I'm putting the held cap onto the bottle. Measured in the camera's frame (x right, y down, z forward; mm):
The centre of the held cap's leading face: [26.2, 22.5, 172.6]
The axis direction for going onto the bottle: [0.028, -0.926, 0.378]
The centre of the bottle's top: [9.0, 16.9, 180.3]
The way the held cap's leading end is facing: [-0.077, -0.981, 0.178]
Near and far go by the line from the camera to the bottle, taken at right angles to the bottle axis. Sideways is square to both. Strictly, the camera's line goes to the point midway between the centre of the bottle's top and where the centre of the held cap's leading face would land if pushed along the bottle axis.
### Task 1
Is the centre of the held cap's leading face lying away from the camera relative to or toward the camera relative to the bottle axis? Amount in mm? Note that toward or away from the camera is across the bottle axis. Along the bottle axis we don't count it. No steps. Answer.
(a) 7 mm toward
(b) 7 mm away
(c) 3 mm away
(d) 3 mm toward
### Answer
d
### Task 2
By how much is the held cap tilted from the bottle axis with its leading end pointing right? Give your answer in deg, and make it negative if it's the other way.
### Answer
-5
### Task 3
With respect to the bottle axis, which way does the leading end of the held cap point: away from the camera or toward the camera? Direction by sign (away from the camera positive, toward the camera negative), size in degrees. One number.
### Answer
-12
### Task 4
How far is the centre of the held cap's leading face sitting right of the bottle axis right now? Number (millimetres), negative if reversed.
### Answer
18
